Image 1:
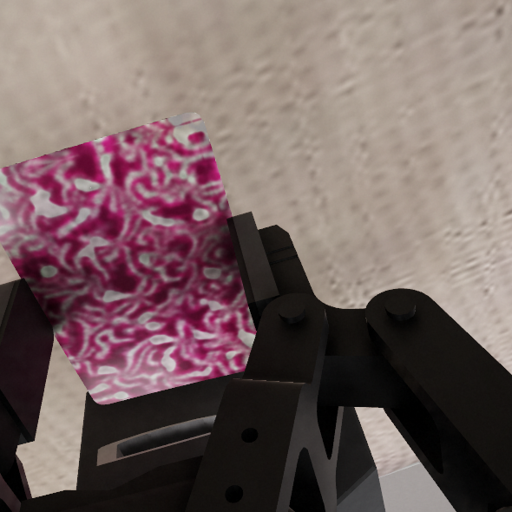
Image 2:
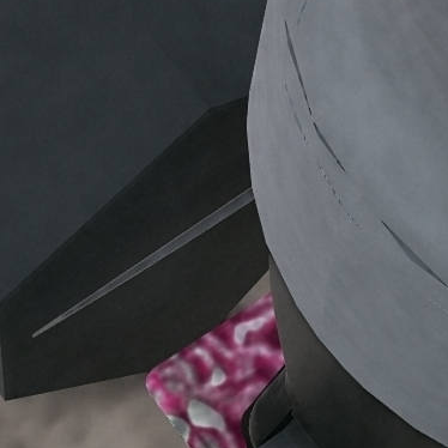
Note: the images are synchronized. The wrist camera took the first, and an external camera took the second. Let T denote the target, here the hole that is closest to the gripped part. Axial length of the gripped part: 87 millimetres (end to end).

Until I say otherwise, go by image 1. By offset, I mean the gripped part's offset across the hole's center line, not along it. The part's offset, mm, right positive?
-1.9 mm
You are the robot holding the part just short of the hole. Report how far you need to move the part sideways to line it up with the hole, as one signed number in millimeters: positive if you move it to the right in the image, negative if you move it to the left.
+1.9 mm
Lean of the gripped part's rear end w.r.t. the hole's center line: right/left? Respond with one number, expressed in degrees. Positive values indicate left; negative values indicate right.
-1
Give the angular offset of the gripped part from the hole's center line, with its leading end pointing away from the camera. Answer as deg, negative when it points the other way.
0
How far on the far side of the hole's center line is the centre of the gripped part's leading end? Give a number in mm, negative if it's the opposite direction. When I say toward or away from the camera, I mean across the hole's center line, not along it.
3.4
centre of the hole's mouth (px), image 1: (209, 423)
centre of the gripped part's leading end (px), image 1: (185, 384)
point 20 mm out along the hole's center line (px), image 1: (192, 385)
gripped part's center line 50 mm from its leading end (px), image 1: (132, 265)
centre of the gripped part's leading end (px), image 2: (262, 297)
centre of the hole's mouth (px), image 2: (197, 230)
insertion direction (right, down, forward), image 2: [-0.58, -0.75, 0.30]
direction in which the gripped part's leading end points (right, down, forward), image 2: [-0.58, -0.76, 0.30]
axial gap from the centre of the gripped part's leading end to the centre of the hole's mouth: 17.6 mm
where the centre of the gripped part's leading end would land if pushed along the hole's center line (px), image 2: (208, 228)
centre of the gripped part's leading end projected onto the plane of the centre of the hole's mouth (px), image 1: (201, 418)
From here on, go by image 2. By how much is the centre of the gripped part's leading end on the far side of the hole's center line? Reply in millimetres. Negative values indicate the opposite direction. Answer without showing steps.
3.4
